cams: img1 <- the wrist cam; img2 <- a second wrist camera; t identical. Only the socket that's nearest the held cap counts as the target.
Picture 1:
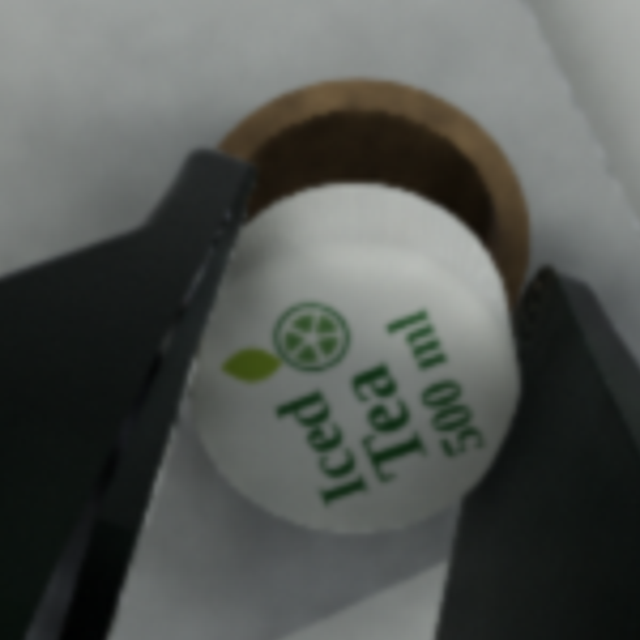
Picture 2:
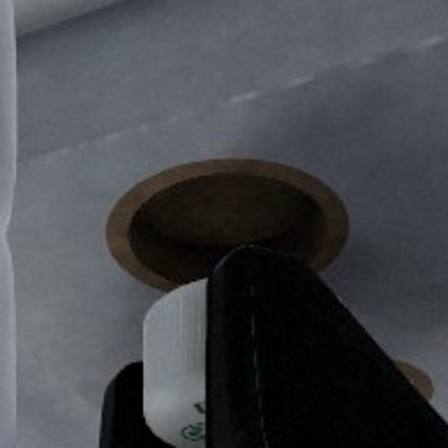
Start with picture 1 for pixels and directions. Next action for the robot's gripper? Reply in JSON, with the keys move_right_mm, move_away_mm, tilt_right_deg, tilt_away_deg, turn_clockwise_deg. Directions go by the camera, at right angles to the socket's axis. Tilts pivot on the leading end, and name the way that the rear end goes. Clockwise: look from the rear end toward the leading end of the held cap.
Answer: {"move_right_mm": 0.7, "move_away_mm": -2.2, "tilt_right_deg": 2, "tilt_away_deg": 1, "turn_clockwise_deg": 0}
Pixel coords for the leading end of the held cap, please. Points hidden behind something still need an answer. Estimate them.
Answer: (355, 328)
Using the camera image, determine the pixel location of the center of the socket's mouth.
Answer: (357, 248)
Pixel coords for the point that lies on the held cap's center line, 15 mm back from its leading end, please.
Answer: (353, 397)
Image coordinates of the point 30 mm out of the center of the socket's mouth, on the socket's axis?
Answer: (364, 372)
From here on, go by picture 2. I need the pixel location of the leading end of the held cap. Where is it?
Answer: (246, 326)
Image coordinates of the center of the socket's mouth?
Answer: (228, 236)
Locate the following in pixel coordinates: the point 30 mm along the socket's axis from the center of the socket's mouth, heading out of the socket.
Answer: (236, 411)
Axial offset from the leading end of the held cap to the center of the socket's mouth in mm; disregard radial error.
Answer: 15.8 mm
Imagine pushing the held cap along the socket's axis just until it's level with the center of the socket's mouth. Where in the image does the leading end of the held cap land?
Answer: (241, 239)
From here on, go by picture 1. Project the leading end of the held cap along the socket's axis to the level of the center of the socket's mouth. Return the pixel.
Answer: (352, 268)
